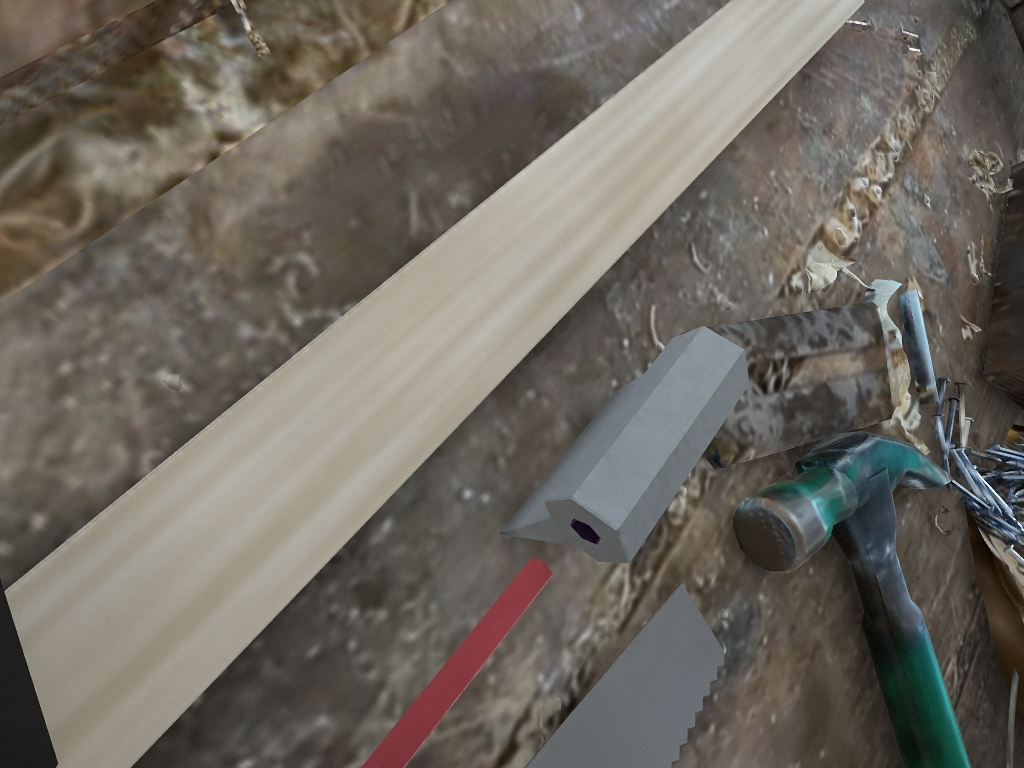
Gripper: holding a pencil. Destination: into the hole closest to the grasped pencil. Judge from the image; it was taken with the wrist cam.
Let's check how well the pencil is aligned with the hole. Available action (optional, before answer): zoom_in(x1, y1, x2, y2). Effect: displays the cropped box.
zoom_in(390, 430, 650, 690)
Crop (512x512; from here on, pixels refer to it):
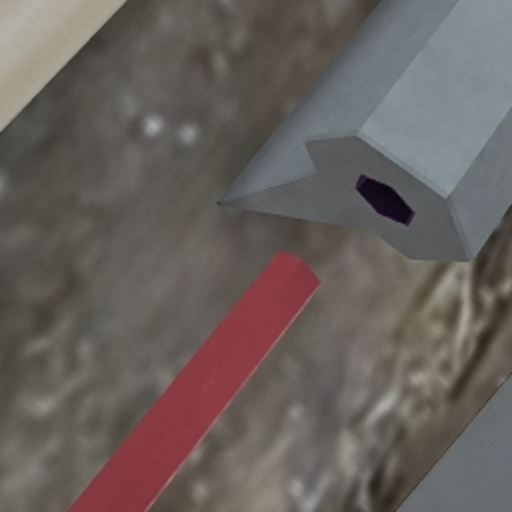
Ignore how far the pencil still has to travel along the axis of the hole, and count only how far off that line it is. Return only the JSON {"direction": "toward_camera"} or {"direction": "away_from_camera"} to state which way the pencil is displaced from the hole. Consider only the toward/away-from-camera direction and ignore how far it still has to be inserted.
{"direction": "away_from_camera"}
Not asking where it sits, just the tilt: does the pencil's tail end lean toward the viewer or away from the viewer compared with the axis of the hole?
Toward
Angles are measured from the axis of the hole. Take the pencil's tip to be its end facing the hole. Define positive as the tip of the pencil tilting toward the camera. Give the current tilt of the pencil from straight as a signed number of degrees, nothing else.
-8
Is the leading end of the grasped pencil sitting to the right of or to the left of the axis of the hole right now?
Left
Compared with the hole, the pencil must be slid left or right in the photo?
Right
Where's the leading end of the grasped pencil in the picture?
(296, 272)
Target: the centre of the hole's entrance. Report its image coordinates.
(384, 200)
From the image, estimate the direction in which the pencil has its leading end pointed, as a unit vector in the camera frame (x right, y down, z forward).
[0.59, -0.55, 0.59]
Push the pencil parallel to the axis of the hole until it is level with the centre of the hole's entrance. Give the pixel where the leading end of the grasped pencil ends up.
(359, 188)
